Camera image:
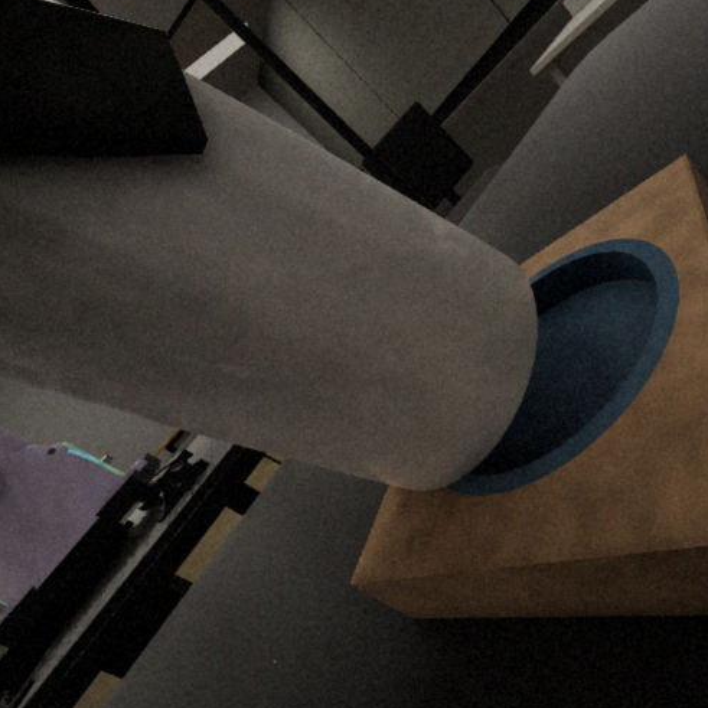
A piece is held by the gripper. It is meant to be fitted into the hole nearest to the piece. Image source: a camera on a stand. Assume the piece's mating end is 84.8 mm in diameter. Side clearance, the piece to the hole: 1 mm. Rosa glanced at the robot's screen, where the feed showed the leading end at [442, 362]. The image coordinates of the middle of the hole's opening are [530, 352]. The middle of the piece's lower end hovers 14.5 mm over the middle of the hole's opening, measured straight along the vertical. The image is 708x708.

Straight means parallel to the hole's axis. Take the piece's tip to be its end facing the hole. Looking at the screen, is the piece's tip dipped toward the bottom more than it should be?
No
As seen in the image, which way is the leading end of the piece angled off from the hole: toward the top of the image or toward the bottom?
top
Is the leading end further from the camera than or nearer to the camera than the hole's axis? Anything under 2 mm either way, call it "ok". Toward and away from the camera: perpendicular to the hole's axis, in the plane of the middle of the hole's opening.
further
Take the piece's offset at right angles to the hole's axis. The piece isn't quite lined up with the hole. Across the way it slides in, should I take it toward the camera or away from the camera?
toward
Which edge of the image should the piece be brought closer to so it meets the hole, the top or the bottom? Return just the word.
top
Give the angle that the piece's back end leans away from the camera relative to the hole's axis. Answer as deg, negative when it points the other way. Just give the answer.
-16.0
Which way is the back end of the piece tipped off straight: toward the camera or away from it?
The back end is tipped toward the camera.
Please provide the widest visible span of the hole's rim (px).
278
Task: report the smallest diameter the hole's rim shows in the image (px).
141
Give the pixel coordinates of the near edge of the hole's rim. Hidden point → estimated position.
[608, 402]
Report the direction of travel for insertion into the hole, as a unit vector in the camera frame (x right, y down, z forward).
[0.71, 0.63, 0.33]
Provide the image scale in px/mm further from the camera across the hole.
1.5
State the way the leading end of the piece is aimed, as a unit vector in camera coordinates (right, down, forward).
[0.74, 0.37, 0.57]
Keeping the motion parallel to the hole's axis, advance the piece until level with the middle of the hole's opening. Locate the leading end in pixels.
[471, 386]
